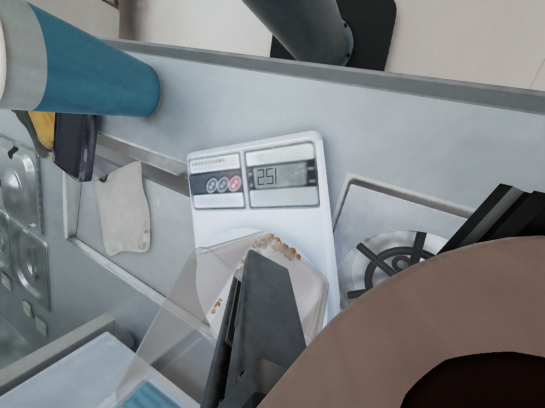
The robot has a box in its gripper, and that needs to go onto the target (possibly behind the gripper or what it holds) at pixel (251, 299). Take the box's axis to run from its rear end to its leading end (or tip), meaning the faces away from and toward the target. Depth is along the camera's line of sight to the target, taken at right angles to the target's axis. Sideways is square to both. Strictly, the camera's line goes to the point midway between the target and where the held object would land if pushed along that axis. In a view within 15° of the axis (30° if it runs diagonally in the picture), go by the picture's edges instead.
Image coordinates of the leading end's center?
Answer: (257, 307)
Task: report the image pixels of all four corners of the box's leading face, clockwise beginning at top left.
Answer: (263, 225), (335, 280), (251, 383), (198, 328)
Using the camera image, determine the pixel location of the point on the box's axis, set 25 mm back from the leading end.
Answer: (243, 323)
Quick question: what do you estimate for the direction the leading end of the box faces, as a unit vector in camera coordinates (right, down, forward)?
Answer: [0.37, -0.09, 0.93]
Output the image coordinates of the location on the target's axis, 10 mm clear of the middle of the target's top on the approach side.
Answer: (246, 305)
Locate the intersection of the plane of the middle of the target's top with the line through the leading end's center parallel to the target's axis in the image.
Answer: (265, 298)
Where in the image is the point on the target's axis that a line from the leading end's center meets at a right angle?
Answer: (243, 308)
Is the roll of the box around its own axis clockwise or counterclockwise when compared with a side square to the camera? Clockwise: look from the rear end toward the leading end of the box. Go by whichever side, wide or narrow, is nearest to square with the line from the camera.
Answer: Counterclockwise
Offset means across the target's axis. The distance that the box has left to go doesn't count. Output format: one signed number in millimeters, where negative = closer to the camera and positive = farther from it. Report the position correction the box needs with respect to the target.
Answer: 12.8
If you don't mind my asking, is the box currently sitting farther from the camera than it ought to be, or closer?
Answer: closer
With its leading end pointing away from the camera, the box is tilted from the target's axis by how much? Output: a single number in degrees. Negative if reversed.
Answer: 6
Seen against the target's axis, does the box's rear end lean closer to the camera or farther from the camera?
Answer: Closer
